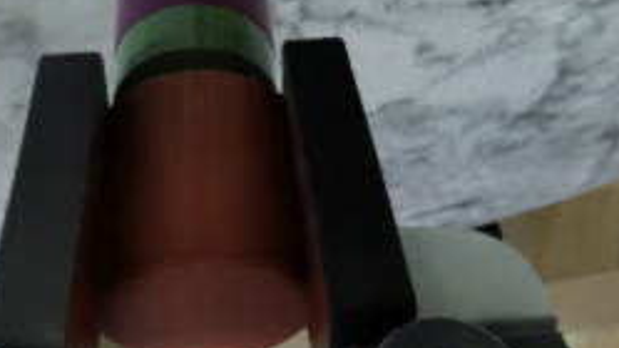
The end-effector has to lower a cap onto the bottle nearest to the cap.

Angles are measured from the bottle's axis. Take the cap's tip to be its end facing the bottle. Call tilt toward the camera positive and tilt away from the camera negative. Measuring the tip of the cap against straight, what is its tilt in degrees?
+4°
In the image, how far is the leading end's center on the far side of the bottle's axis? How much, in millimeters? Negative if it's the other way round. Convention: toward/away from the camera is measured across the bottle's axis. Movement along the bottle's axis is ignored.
-0.2
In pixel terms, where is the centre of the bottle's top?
[196, 107]
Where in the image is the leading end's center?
[199, 133]
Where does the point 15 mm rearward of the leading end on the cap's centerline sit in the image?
[203, 251]
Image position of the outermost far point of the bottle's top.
[197, 161]
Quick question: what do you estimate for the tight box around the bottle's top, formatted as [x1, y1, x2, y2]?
[112, 47, 278, 161]
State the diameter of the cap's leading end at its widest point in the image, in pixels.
200
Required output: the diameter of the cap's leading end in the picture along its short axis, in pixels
122
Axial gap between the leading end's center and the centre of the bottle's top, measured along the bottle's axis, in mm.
4.3 mm
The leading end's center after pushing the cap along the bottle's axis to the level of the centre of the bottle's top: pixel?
[198, 106]
